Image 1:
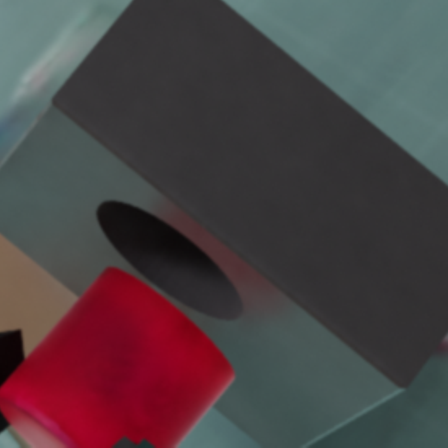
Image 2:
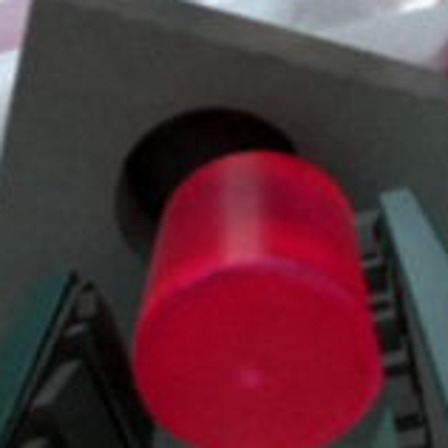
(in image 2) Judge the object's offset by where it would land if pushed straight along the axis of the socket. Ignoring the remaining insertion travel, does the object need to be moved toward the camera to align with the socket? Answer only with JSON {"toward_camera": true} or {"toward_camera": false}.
{"toward_camera": true}
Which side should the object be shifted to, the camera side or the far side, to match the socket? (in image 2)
The camera side, 3.1 mm.
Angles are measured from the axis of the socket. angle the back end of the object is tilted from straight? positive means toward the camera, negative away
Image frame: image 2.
-5°
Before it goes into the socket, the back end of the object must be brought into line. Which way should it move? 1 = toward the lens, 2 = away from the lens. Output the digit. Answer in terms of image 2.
1
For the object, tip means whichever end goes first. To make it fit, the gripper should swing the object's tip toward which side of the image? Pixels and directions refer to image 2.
Left
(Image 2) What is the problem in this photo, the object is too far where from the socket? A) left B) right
B
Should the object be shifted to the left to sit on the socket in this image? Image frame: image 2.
Yes
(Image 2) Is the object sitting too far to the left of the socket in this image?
No
